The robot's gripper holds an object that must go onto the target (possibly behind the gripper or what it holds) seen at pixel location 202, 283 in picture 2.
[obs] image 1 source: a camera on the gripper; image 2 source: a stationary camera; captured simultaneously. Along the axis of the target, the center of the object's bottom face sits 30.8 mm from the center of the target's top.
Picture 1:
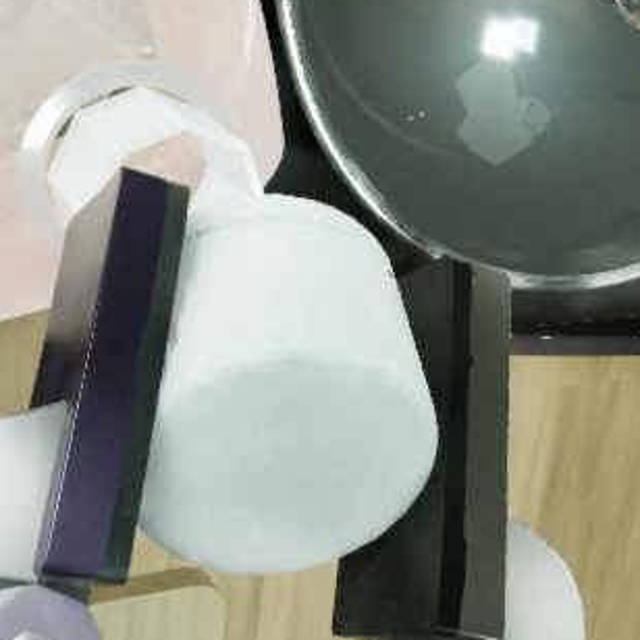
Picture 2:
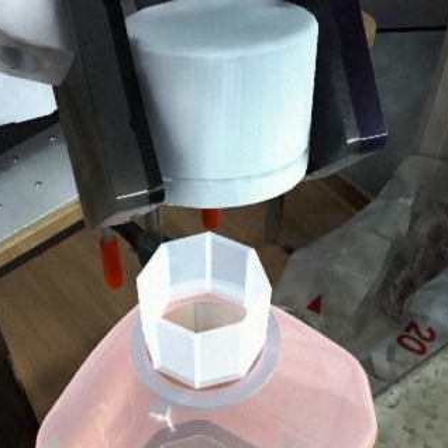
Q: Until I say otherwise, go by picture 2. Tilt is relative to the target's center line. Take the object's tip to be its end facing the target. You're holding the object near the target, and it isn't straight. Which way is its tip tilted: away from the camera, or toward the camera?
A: toward
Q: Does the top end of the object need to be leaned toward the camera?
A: Yes
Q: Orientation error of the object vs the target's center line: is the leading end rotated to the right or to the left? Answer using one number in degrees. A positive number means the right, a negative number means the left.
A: -1
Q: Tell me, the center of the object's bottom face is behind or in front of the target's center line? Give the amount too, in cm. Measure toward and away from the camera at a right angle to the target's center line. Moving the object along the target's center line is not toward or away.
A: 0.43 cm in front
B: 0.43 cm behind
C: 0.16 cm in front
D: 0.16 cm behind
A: D
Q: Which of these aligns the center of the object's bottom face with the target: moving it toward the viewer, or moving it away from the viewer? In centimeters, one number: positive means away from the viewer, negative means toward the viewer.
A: -0.16
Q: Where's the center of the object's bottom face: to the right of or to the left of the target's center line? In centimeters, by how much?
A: Right, 0.12 cm
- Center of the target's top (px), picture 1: (180, 214)
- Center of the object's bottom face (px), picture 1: (254, 311)
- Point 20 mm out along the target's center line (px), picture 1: (235, 269)
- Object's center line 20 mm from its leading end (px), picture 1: (279, 446)
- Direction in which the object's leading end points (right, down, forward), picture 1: [-0.15, -0.46, 0.87]
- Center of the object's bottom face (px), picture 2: (209, 165)
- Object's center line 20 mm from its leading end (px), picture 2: (212, 42)
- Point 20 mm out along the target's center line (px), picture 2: (202, 216)
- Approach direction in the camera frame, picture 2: [0.13, 0.54, 0.83]
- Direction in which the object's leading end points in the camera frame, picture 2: [0.07, 0.80, 0.59]
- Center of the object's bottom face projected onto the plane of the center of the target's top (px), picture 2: (208, 277)
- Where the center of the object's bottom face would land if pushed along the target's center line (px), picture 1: (166, 217)
